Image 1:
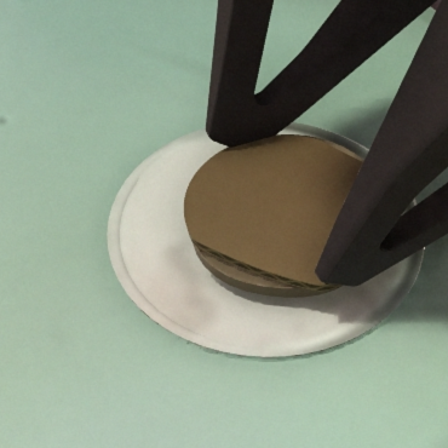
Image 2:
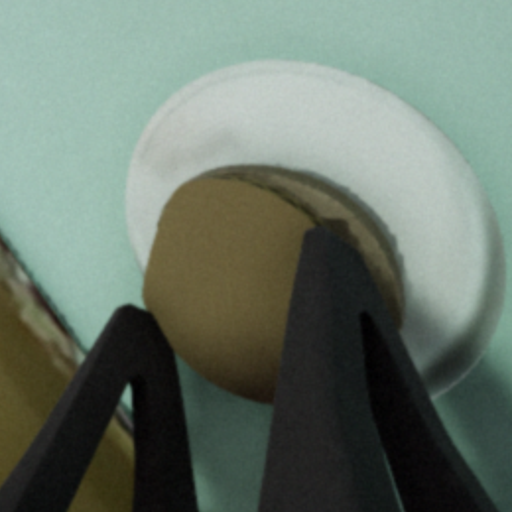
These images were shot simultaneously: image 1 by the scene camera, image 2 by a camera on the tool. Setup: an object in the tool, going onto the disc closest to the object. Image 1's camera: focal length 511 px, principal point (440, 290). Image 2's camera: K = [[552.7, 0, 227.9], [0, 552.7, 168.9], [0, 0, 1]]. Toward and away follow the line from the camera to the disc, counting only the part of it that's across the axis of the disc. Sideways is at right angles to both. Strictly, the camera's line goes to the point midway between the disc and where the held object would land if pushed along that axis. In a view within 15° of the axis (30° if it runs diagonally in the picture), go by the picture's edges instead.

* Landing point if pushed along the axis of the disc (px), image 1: (294, 215)
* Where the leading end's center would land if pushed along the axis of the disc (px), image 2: (245, 287)
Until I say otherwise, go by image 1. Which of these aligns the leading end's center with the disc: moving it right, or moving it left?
Left
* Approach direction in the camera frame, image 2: [0.46, -0.33, 0.82]
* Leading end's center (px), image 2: (242, 291)
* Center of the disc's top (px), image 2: (264, 288)
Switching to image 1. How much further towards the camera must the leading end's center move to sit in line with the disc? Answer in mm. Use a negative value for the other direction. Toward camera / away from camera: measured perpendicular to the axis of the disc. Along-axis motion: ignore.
-5
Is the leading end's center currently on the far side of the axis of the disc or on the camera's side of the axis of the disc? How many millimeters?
5 mm to the camera's side
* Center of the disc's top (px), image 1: (291, 202)
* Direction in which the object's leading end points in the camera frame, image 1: [-0.22, 0.54, 0.81]
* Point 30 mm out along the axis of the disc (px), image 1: (287, 112)
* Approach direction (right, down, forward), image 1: [-0.21, 0.55, 0.81]
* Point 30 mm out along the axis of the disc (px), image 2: (190, 379)
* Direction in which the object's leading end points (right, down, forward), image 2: [0.47, -0.34, 0.81]
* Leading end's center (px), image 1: (294, 211)
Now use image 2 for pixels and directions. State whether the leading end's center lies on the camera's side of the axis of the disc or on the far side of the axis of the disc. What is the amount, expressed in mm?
3 mm to the far side
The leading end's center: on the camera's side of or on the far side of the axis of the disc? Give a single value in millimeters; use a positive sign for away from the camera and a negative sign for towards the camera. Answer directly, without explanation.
3
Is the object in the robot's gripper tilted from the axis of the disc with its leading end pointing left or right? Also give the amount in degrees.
0 degrees
